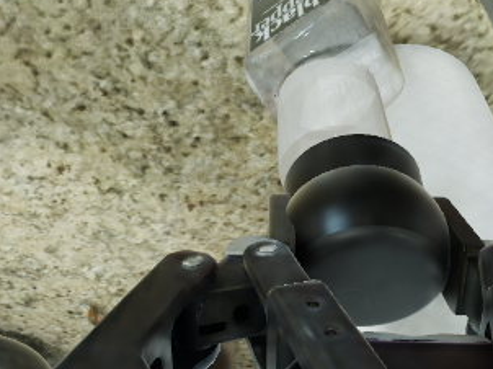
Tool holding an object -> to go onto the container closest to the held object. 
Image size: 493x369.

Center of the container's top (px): [337, 170]
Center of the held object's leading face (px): [351, 187]
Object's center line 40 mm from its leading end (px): [365, 279]
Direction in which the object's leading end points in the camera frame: [0.03, -0.65, 0.75]
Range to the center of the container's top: 18.2 cm
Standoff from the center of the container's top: 0.005 m
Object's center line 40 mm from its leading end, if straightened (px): [366, 284]
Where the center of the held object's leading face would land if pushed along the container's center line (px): [349, 177]

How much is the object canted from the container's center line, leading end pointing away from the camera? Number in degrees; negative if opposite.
4

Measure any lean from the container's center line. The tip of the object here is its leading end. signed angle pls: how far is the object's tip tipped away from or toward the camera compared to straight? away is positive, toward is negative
+4°

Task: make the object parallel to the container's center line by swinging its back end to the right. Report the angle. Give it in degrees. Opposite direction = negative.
0

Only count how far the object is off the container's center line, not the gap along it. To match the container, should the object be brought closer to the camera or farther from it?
Closer

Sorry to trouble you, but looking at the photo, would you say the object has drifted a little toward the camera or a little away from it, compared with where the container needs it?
away

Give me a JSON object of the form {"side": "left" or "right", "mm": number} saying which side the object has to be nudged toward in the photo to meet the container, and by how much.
{"side": "left", "mm": 4}

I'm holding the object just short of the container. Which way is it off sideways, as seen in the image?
Right.
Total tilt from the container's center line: 4°
